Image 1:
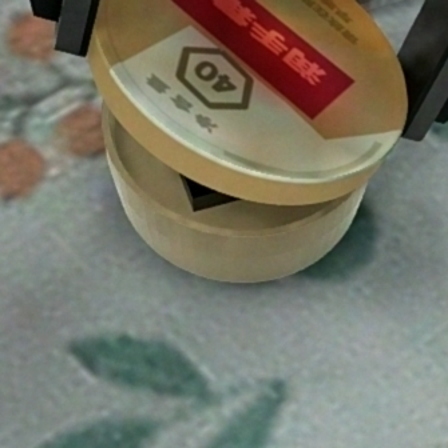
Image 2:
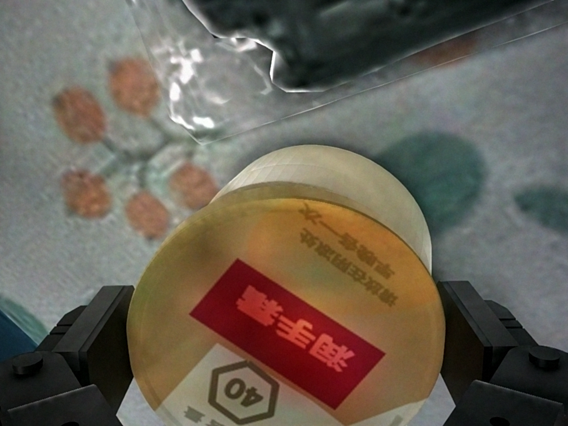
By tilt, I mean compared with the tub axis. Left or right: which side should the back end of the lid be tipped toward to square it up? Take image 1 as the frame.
Left

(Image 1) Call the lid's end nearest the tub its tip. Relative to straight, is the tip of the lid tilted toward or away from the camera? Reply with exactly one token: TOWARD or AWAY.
TOWARD

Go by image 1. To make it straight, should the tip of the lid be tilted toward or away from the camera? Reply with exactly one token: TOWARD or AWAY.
AWAY

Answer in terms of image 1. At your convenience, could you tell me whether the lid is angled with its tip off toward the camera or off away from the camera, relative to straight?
Toward

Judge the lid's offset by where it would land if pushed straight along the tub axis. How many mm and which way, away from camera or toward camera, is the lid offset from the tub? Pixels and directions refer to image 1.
0.6 mm away from the camera.

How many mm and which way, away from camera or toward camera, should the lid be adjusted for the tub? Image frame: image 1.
0.6 mm toward the camera.

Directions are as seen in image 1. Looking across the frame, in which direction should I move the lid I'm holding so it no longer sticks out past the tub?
To the left.

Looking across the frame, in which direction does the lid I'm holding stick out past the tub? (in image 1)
To the right.
